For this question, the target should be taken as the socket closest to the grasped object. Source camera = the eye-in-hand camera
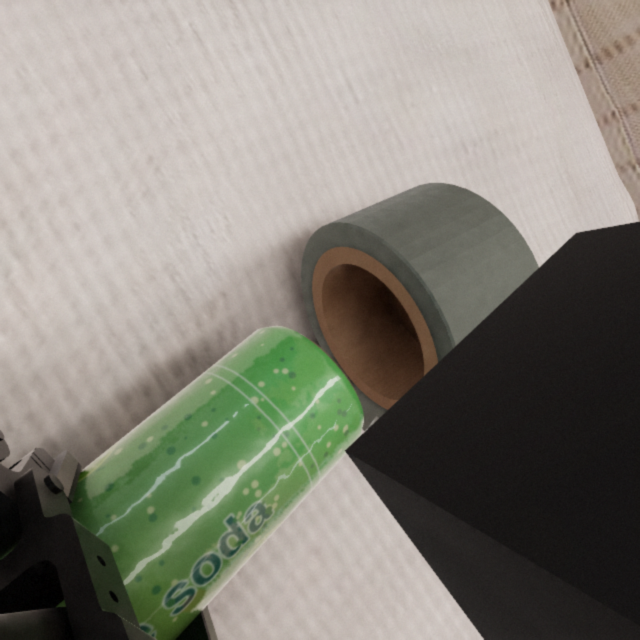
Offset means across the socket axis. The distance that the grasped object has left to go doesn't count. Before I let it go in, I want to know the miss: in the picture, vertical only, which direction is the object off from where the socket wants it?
Down

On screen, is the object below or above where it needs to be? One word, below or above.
below

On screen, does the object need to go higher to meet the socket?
Yes

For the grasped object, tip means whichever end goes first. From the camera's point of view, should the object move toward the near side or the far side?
Toward the near side.

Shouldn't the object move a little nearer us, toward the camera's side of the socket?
Yes

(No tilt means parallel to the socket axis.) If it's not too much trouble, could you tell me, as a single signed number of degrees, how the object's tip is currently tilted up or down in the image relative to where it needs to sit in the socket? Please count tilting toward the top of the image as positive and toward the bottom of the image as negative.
+11°

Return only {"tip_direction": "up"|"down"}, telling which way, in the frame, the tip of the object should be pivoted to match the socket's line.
{"tip_direction": "down"}
